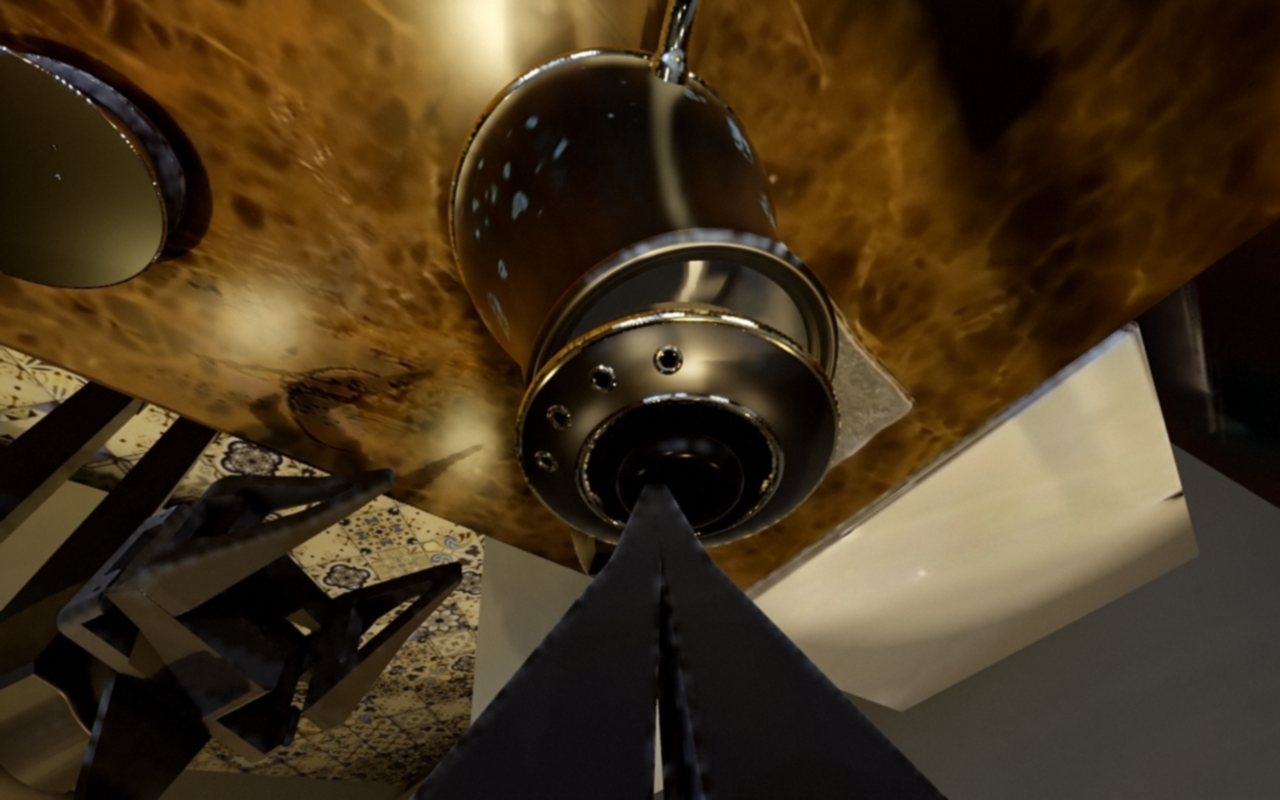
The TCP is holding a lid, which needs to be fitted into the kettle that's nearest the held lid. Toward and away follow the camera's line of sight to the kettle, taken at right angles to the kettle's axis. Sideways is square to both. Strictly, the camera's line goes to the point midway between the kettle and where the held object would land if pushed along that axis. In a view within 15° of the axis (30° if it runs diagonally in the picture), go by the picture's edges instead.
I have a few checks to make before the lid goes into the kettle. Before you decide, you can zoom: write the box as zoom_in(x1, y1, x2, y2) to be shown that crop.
zoom_in(430, 70, 1130, 770)
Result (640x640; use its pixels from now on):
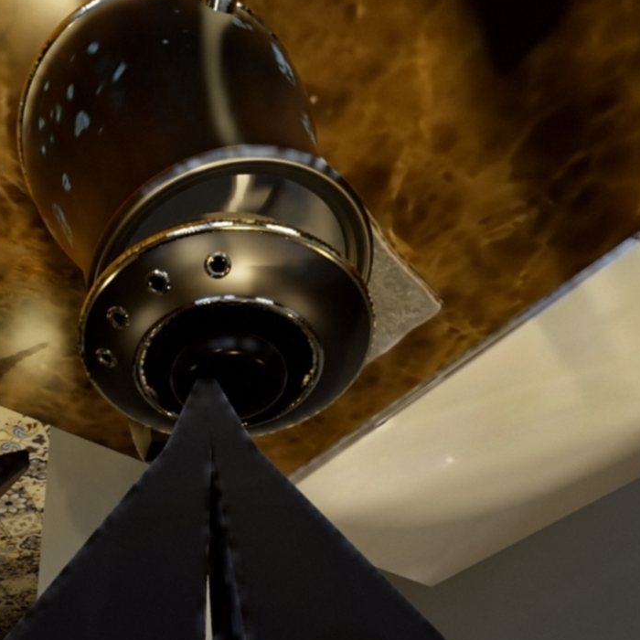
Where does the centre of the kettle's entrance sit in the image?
[237, 297]
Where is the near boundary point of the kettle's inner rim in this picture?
[188, 179]
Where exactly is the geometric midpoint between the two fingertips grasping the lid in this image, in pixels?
[205, 397]
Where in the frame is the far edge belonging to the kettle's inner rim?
[271, 379]
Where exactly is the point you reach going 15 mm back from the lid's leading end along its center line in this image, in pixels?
[225, 353]
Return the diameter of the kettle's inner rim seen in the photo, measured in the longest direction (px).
275
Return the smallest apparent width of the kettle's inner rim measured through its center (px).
214
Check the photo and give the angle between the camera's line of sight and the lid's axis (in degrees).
40
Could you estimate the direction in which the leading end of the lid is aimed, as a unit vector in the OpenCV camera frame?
[-0.01, -0.62, 0.79]
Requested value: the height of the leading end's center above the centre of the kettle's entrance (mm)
7.7
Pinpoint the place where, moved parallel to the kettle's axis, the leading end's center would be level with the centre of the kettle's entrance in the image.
[216, 302]
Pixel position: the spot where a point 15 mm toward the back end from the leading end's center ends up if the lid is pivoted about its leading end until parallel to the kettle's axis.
[235, 351]
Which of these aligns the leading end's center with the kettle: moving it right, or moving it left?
Right
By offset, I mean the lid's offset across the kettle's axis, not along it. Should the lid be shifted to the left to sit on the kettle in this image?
No
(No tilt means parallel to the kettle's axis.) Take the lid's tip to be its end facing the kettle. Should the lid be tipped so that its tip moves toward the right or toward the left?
Its tip should move toward the left.
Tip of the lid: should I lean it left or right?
Left.
